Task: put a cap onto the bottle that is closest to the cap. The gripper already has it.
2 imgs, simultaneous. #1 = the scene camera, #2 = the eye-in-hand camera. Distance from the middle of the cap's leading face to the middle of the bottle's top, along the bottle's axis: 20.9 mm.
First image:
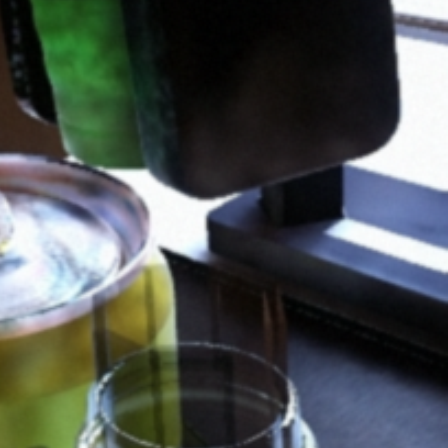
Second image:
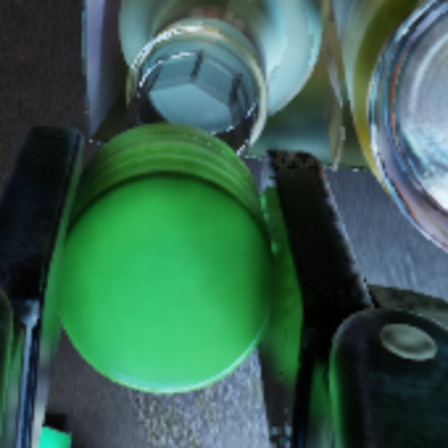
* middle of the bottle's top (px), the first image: (185, 306)
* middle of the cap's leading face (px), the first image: (194, 119)
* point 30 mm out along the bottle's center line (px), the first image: (171, 40)
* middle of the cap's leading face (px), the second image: (165, 218)
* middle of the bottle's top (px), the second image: (183, 138)
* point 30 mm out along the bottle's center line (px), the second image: (152, 236)
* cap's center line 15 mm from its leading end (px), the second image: (165, 272)
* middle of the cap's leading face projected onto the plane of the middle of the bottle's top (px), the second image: (185, 152)
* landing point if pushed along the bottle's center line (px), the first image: (202, 299)
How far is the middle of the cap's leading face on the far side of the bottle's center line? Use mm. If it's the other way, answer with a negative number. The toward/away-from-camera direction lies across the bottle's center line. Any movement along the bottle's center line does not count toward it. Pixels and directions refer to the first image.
1.4
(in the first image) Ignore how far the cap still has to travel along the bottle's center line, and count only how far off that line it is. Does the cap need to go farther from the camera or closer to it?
Closer to the camera, by 1.4 mm.
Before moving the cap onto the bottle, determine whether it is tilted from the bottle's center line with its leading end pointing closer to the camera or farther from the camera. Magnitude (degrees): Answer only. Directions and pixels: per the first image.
closer, 5°
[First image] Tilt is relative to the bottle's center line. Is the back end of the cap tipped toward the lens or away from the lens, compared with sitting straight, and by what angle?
Away from the lens, 5°
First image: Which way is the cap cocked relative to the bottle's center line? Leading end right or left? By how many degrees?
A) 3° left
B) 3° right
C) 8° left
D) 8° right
D
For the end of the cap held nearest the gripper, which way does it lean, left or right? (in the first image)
left
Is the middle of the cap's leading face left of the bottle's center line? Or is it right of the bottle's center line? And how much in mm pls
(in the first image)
right, 1.7 mm
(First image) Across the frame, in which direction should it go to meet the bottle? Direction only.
left
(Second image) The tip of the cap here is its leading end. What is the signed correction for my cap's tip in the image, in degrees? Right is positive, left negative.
7°
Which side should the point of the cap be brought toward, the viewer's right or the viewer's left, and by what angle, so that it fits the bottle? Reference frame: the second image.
The viewer's right, 7°
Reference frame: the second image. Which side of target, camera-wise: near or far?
Far.
